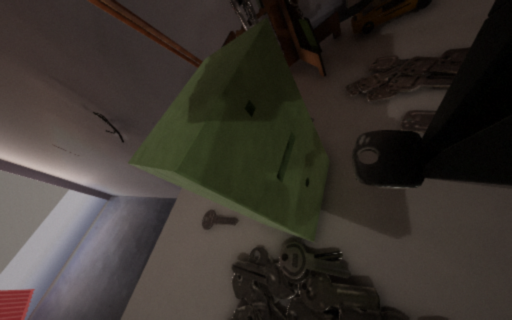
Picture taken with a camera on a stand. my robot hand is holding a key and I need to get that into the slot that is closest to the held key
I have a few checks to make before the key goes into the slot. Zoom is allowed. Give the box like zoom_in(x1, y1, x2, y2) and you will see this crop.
zoom_in(220, 100, 440, 320)
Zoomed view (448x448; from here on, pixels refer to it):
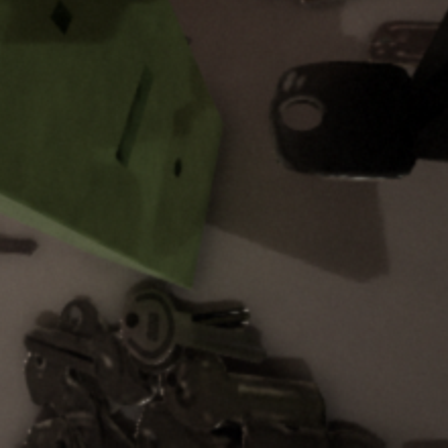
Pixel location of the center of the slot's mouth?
(136,113)
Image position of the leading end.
(268,115)
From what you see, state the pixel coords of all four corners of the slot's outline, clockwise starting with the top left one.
(145,62), (154,76), (126,168), (114,157)
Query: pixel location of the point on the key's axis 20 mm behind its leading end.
(406,120)
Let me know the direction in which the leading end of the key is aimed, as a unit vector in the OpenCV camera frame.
[-0.83, -0.05, 0.56]
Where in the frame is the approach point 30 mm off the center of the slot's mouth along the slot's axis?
(275,115)
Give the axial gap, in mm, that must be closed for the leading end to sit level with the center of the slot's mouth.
28 mm
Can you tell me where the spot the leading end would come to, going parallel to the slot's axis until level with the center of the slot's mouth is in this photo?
(142,113)
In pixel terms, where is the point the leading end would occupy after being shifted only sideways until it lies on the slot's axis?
(265,115)
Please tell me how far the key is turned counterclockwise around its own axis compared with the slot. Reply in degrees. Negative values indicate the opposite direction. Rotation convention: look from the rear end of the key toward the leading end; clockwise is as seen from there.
9.3
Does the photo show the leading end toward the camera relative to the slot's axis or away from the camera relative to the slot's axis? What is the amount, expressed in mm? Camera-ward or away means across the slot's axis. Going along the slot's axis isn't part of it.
away, 3 mm
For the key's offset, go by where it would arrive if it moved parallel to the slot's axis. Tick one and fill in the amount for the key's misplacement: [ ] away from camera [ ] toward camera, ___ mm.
Away from camera, 3 mm
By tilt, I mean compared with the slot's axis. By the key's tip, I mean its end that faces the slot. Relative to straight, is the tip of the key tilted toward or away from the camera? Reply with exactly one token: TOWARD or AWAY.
TOWARD
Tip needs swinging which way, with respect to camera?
Away from the camera.
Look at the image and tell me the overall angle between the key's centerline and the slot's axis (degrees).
5.6°
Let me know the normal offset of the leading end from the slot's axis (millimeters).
3 mm
